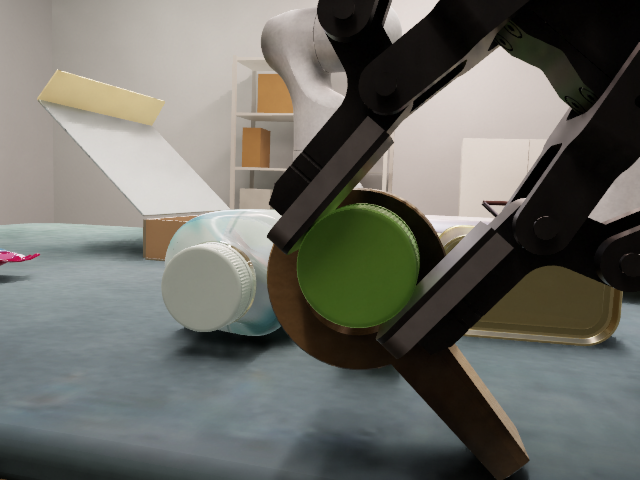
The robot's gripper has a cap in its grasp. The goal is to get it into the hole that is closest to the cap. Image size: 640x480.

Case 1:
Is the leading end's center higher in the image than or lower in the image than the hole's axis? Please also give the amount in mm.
7 mm higher
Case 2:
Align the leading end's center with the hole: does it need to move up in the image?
no
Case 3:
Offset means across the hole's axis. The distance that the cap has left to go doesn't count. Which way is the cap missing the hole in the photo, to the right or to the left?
It's missing it to the right.
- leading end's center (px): [362, 259]
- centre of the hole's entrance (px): [355, 280]
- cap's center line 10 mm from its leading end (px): [358, 265]
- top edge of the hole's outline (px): [355, 225]
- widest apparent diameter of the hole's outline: 112 px
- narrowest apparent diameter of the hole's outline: 108 px
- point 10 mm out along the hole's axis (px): [351, 286]
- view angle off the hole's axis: 11°
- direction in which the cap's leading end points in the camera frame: [0.17, -0.10, 0.98]
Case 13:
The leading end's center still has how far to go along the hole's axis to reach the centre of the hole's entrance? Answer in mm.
Can't tell exactly when looking along the axis: roughly 0 to 13 mm. A side view would settle it.
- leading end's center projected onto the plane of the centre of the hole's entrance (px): [364, 257]
